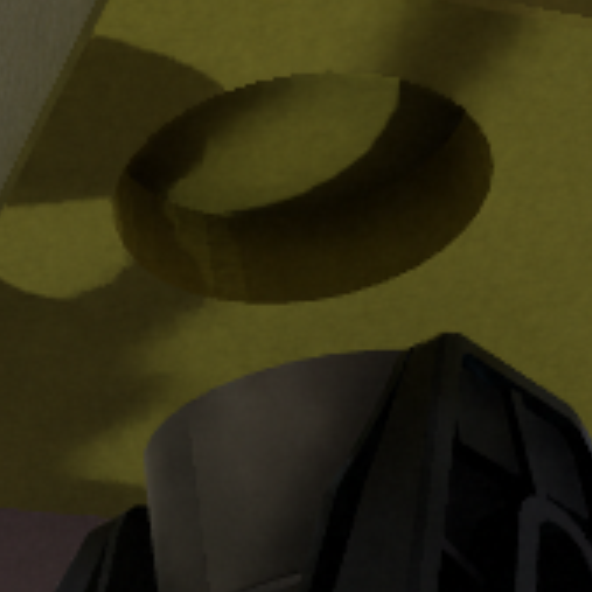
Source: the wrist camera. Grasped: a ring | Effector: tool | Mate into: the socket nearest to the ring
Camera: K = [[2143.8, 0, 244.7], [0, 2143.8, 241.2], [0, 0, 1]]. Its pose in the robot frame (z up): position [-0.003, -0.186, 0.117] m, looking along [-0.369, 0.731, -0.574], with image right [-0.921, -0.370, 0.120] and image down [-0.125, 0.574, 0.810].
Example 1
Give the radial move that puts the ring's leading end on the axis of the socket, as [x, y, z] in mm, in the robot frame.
[1.0, -2.6, 0.0]
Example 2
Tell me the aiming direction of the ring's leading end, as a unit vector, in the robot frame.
[0.04, -0.09, -1.00]
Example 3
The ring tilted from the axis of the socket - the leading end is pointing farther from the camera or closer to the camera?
Closer
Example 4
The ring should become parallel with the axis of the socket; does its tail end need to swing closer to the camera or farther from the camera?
Closer
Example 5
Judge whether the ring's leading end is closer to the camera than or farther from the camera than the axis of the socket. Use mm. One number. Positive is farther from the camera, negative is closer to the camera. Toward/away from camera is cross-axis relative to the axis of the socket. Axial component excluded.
3
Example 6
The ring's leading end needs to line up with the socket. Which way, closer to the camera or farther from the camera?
Closer
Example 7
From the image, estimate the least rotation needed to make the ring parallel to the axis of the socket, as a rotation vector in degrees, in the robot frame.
[5, 2, 0]
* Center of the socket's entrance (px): (303, 196)
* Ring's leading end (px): (339, 440)
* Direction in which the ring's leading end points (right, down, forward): [-0.12, -0.86, 0.49]
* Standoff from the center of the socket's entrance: 18 mm
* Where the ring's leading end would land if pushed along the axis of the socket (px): (302, 220)
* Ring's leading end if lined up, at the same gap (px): (341, 417)
